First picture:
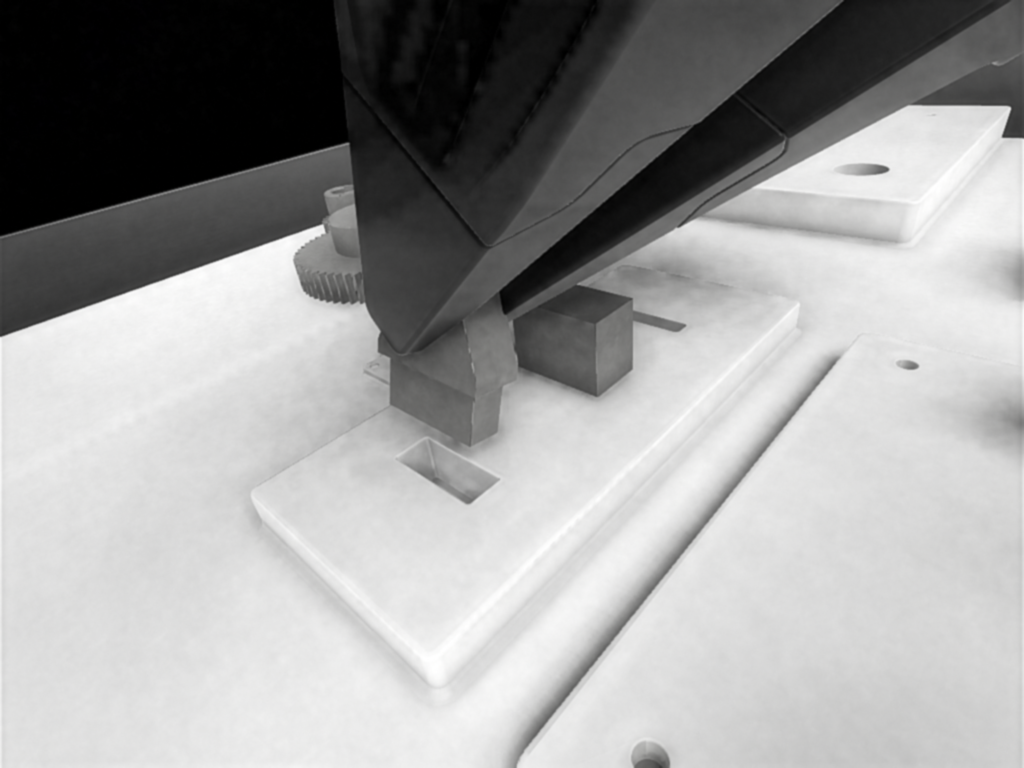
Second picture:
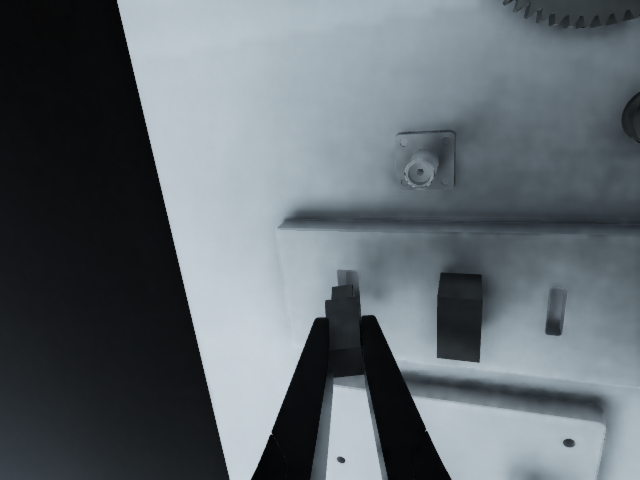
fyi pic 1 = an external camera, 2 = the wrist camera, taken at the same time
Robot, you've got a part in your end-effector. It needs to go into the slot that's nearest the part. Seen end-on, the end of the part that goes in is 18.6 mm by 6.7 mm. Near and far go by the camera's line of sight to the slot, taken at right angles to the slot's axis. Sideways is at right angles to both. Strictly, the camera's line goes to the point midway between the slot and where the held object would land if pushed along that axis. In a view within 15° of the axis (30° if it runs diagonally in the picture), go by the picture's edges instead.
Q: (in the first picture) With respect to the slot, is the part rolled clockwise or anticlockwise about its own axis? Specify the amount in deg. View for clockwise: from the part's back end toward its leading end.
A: anticlockwise, 5°
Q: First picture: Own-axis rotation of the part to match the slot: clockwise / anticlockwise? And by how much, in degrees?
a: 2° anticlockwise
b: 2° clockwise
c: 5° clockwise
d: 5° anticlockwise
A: c
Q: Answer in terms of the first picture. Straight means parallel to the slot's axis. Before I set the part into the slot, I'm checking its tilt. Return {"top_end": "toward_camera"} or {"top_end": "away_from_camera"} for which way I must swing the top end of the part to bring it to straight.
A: {"top_end": "toward_camera"}
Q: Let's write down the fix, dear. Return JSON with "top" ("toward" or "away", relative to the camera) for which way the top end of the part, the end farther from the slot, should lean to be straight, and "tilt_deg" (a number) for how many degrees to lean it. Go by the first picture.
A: {"top": "toward", "tilt_deg": 5}
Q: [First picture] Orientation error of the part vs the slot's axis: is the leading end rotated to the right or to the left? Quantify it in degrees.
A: left, 14°
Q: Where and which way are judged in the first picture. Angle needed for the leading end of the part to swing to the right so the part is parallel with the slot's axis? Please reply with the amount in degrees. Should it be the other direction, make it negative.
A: +14
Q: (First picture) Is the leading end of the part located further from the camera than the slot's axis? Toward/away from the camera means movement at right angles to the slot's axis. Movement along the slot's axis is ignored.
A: yes
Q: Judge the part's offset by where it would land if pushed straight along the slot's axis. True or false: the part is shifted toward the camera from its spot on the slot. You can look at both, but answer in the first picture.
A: False
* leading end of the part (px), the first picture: (442, 417)
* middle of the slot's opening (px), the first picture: (445, 467)
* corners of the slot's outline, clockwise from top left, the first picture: (394, 457), (426, 435), (501, 478), (468, 504)
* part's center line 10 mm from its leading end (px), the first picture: (445, 362)
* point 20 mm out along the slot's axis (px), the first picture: (422, 369)
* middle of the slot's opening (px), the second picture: (349, 295)
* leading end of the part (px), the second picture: (346, 309)
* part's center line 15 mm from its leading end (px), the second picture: (346, 338)
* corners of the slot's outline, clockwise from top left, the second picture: (336, 269), (358, 270), (361, 320), (341, 318)
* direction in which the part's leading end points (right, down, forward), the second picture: [0.05, -0.43, 0.90]
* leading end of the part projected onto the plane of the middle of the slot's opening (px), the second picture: (353, 295)
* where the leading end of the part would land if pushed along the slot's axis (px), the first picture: (451, 462)
